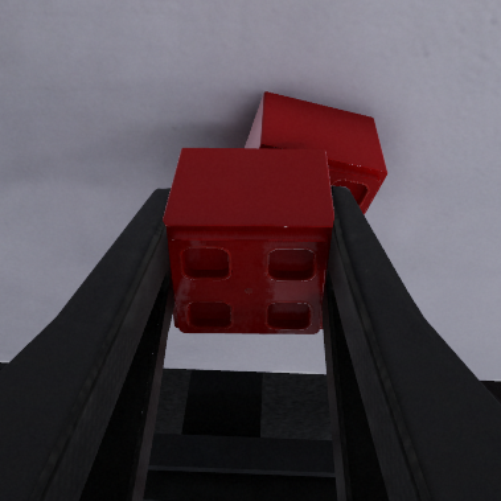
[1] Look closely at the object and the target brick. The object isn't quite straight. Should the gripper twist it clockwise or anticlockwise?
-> clockwise

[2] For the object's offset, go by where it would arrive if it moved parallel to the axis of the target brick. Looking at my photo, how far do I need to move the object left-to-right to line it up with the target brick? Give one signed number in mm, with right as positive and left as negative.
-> +12.1 mm

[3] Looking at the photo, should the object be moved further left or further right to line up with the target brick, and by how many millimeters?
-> Further right, 12.1 mm

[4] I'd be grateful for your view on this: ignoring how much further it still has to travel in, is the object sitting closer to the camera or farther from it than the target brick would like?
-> closer

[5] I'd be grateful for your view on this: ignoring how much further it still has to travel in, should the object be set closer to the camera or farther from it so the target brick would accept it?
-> farther
